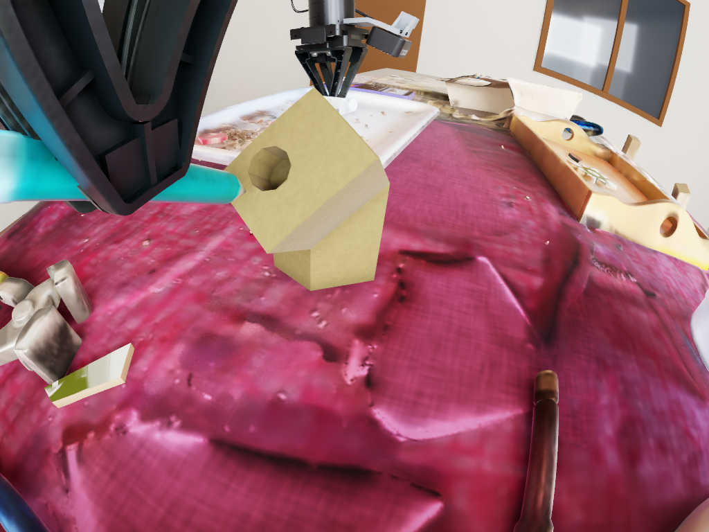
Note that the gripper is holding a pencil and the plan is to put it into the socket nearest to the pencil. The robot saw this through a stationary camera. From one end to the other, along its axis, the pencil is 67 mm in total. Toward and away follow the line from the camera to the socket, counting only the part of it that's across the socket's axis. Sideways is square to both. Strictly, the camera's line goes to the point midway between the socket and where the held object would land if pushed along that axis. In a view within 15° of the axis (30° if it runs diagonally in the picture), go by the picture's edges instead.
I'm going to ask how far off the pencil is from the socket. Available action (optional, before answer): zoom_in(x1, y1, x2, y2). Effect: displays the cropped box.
zoom_in(140, 110, 330, 300)
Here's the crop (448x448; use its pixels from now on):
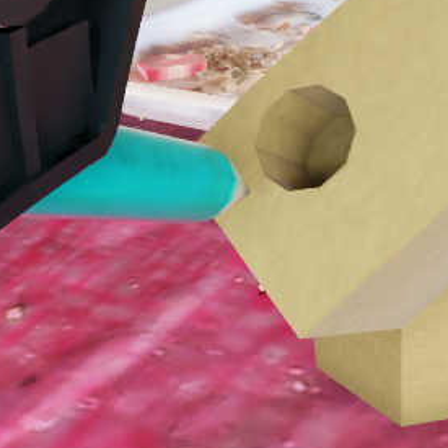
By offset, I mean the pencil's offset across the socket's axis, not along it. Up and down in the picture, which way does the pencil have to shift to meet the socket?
Up
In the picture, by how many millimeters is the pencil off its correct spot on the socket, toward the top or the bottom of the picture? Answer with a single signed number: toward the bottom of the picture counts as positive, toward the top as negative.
+7 mm
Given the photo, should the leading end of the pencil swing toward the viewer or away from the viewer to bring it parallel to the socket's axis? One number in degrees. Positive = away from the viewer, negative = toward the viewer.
-2
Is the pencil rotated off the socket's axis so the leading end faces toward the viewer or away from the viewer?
away
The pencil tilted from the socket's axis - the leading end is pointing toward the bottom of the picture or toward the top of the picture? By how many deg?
3° up
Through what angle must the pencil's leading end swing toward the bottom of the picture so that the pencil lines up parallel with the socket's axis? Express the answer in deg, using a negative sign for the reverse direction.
3
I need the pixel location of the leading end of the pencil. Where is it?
[246, 192]
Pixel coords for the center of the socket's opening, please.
[303, 137]
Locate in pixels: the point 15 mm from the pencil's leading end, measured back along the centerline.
[160, 179]
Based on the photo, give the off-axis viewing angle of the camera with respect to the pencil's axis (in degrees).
29
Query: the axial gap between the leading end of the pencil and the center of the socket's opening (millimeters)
10
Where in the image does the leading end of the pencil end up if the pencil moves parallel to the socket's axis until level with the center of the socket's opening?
[288, 203]
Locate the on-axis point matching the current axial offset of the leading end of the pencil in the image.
[263, 118]
